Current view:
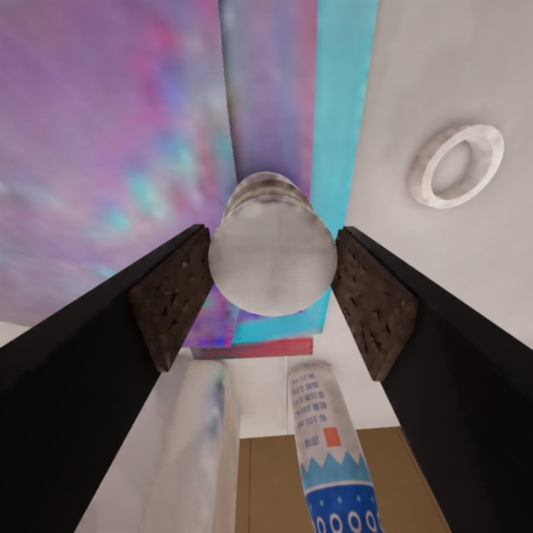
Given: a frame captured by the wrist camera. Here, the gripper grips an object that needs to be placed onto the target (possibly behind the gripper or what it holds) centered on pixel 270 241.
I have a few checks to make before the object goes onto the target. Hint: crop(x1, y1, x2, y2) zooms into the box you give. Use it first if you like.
crop(170, 190, 330, 350)
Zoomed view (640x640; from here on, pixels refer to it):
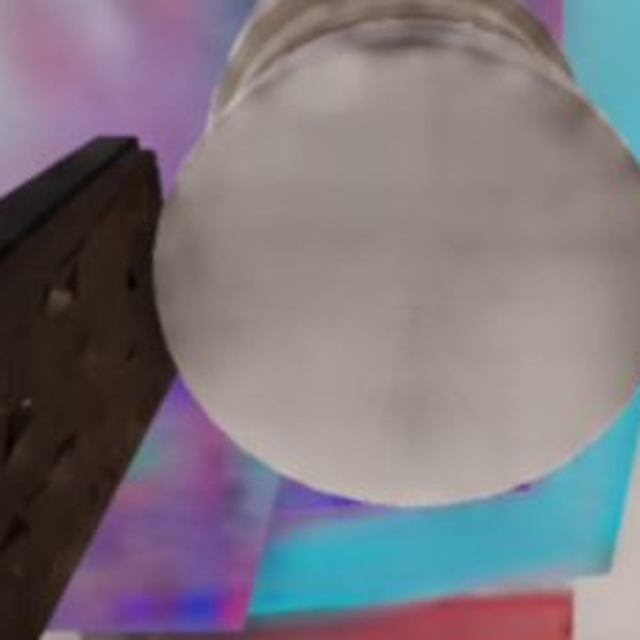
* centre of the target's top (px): (404, 206)
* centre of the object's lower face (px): (410, 248)
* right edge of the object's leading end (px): (635, 219)
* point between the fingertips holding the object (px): (409, 264)
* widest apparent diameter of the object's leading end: 443 px
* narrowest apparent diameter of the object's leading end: 407 px
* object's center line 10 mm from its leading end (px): (409, 288)
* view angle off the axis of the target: 24.9°
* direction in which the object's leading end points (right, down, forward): [0.04, -0.47, 0.88]
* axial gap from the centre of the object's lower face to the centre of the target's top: 7 mm
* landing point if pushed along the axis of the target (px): (406, 222)
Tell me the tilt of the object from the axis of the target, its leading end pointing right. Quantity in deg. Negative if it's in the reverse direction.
4.5
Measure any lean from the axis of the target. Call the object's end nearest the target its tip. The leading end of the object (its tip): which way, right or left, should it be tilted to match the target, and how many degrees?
Left, 4.5°
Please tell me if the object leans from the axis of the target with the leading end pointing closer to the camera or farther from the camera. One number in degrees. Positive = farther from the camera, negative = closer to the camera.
4.5
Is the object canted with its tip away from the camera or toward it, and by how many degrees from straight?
Tip away from the camera, 4.5°
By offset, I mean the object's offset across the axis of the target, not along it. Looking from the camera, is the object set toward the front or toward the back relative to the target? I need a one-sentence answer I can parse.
It is set toward the back.
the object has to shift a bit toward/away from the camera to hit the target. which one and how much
toward, 2 mm
